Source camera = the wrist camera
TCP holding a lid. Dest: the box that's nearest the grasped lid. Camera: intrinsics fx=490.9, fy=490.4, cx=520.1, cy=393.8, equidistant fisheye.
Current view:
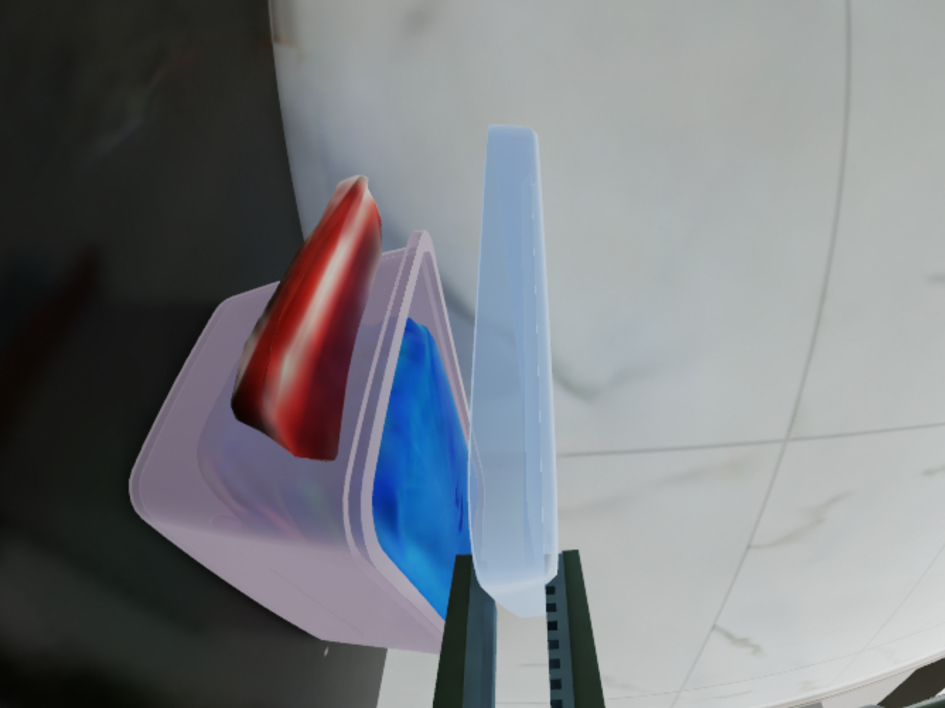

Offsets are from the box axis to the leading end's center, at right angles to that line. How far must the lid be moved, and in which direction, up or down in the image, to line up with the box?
23.5 mm down

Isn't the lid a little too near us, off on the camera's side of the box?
Yes

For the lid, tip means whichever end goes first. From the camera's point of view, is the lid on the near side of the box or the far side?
The near side.

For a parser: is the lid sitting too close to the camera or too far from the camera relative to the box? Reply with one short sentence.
It is too close to the camera.
